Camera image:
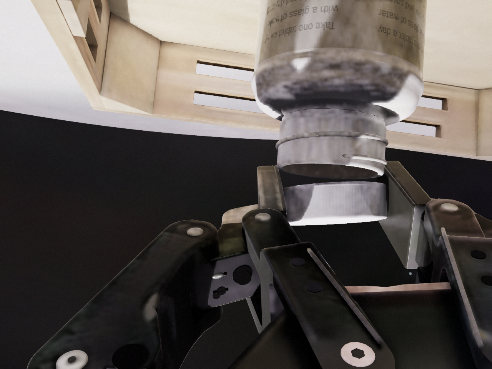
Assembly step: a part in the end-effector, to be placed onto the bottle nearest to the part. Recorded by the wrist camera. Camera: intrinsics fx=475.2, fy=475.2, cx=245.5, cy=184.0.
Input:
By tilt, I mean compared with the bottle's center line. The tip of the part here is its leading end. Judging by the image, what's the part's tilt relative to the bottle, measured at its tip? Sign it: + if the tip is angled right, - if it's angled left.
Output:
-7.7°
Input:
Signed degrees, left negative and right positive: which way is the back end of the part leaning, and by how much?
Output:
+7.7°
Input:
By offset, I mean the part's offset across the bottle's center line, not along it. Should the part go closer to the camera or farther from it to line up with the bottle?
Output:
Closer
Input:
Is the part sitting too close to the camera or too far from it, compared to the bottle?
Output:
Too far
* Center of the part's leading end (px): (328, 189)
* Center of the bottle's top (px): (329, 171)
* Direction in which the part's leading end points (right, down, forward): [-0.04, -0.99, 0.14]
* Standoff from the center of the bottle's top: 5 mm
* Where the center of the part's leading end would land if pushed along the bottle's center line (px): (329, 176)
